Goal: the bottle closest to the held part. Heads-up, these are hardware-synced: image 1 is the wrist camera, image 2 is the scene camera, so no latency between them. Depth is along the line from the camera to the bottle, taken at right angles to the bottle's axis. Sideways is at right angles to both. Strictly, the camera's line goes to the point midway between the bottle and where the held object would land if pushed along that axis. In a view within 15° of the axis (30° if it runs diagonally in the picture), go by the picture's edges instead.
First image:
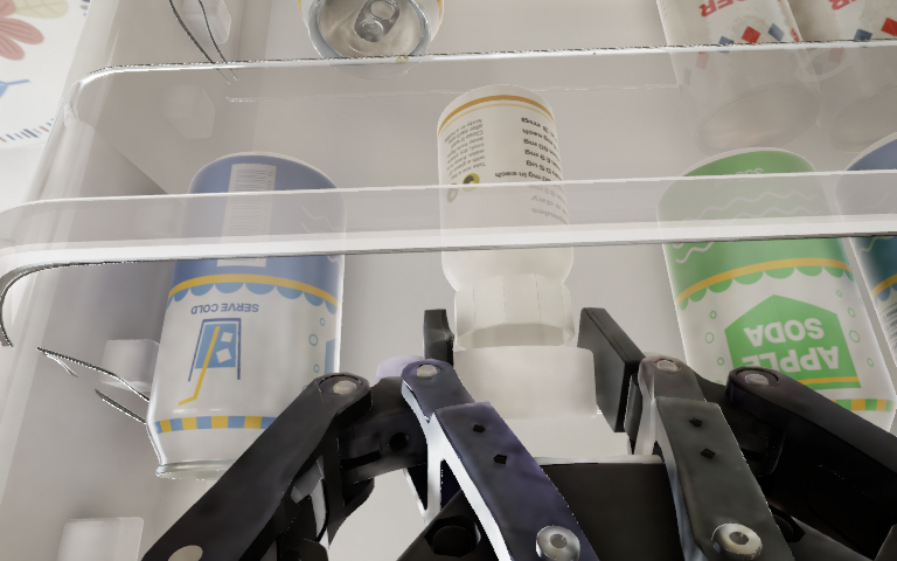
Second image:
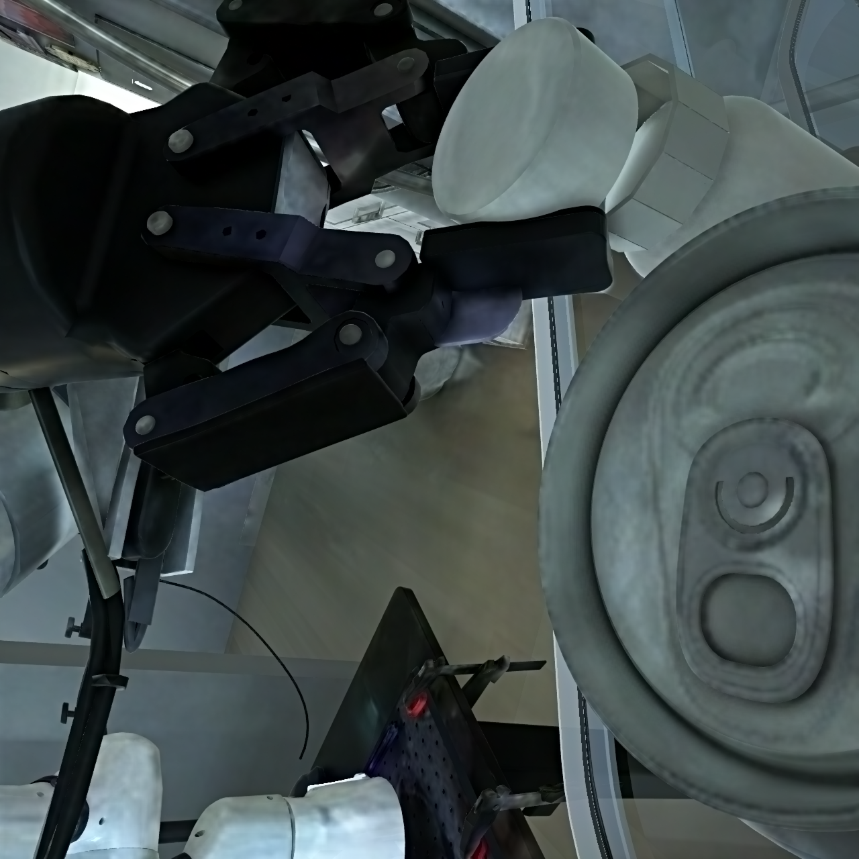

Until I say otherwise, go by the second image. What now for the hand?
Swing the held part's tail end 6° toward the bottom of the picture and 5° to the far side, pivoting on its leading end. Shift the held part 8.1 mm toward the top of the picture and 4.4 mm to the near side. Then slide it straight on.
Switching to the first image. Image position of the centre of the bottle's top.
x=514, y=341
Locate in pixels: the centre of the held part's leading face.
x=516, y=355
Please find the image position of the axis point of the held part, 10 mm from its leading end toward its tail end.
x=518, y=389
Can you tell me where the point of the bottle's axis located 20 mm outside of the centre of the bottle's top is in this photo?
x=519, y=404
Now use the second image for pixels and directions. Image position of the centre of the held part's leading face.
x=555, y=162
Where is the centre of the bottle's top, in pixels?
x=607, y=144
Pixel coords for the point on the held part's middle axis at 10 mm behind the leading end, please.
x=523, y=139
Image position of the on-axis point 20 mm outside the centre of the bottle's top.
x=535, y=103
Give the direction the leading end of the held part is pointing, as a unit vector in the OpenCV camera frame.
[0.78, 0.26, 0.57]
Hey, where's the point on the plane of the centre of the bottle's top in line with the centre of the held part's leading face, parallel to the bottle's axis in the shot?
x=579, y=174
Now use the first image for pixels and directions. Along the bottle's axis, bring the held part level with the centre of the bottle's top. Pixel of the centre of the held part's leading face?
x=514, y=332
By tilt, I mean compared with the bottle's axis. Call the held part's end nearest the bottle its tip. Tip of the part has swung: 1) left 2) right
2
